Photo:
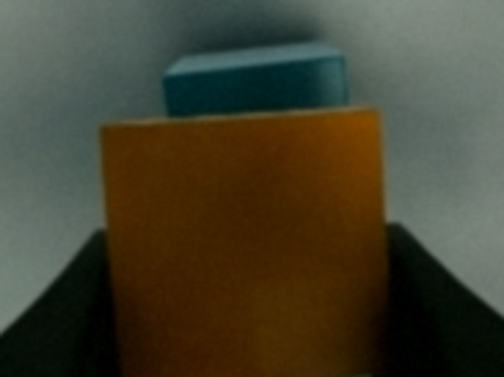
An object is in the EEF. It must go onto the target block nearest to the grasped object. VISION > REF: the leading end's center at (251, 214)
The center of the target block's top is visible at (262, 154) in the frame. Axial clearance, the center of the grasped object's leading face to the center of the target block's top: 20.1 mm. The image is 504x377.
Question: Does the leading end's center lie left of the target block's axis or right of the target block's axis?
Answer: left
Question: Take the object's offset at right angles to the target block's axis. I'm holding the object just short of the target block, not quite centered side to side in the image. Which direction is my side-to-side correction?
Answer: Rightward.
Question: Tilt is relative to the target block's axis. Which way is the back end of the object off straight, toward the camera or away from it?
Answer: Toward the camera, by 10°.
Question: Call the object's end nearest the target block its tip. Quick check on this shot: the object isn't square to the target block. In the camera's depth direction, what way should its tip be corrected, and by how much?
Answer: Toward the camera, 10°
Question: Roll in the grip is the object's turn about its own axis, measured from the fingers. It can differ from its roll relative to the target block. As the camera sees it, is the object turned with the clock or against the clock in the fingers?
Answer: against
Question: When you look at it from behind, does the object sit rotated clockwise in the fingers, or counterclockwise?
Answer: counterclockwise
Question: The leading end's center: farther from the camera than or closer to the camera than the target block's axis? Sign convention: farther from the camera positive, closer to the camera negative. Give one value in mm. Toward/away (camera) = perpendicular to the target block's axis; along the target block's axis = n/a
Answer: 7.3
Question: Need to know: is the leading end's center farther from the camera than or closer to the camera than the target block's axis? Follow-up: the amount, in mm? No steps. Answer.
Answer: 7.3 mm farther
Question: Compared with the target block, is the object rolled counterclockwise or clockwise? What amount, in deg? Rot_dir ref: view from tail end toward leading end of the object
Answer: 3° clockwise
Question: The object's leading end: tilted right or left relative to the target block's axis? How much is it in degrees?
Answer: 1° right
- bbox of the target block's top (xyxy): [159, 54, 360, 248]
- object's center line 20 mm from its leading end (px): (249, 232)
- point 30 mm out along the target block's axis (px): (264, 194)
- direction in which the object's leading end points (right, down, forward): [-0.03, 0.01, 1.00]
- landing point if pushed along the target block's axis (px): (252, 186)
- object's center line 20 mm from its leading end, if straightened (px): (250, 252)
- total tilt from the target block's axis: 10°
